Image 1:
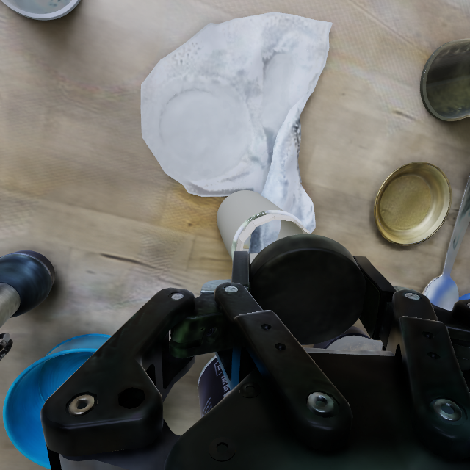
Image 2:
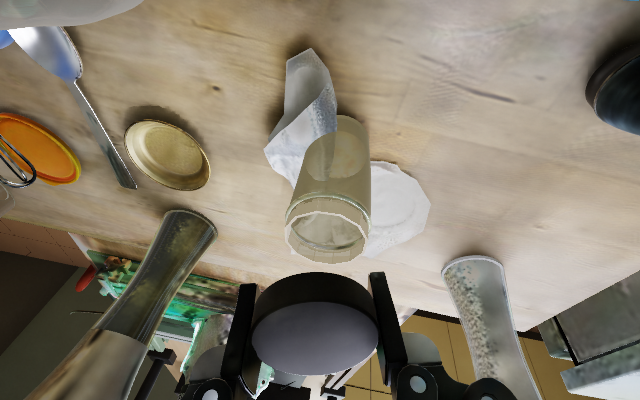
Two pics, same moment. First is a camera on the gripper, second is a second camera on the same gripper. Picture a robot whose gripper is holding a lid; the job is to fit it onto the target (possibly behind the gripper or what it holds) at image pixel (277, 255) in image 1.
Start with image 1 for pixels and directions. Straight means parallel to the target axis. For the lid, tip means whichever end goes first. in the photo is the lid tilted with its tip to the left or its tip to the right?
right
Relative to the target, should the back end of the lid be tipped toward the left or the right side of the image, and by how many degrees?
Toward the right side, 11 degrees
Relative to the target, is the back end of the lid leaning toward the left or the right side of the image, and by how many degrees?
Toward the left side, 11 degrees
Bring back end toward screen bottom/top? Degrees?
Toward screen top, 11°
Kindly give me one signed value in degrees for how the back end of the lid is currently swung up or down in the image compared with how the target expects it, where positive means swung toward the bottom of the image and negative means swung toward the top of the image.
+11°
